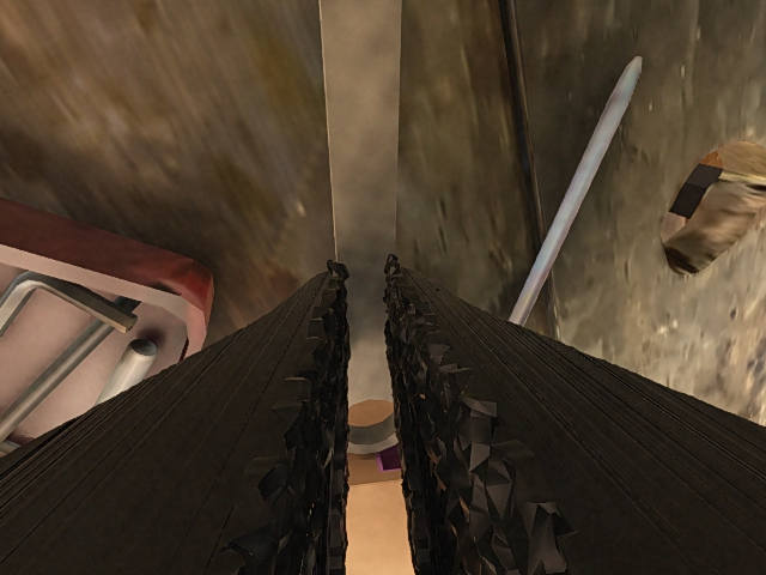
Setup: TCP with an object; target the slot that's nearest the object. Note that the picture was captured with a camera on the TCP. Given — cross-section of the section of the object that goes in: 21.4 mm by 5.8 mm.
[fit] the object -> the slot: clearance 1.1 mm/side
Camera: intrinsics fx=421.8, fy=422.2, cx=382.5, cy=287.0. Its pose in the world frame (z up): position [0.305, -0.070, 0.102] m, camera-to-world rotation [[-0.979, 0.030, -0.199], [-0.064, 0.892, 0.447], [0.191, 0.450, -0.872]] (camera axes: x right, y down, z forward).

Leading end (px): (368, 443)
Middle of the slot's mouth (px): (425, 452)
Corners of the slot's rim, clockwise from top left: (377, 445), (463, 436), (474, 459), (383, 470)
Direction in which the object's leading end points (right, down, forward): [-0.01, 0.85, 0.52]
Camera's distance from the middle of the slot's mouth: 11.7 cm
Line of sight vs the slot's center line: 43°
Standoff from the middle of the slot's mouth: 3 mm
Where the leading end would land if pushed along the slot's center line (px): (368, 451)

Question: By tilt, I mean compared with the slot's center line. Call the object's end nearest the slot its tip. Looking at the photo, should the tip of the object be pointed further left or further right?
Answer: It should be pointed further left.

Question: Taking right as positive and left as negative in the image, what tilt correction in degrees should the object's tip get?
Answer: -3°

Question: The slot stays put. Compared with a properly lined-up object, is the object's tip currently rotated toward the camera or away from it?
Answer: The tip is rotated 5° away from the camera.

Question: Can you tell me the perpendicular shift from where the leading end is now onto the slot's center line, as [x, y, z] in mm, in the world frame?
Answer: [-14.5, 0.0, 2.4]

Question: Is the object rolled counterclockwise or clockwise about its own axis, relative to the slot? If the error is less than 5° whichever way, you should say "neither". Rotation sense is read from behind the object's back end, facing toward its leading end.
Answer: neither

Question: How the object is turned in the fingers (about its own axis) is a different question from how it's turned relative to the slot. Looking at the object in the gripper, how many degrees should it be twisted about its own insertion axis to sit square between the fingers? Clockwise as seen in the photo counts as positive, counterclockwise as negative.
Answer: 6°

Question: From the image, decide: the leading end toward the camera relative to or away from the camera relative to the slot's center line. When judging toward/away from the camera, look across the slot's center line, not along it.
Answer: Toward

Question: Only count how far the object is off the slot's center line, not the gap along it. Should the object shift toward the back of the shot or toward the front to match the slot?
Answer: Toward the back

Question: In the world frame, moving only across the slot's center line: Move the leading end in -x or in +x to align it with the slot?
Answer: -x

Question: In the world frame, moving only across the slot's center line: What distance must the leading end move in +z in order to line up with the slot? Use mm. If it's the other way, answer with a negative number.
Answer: 2
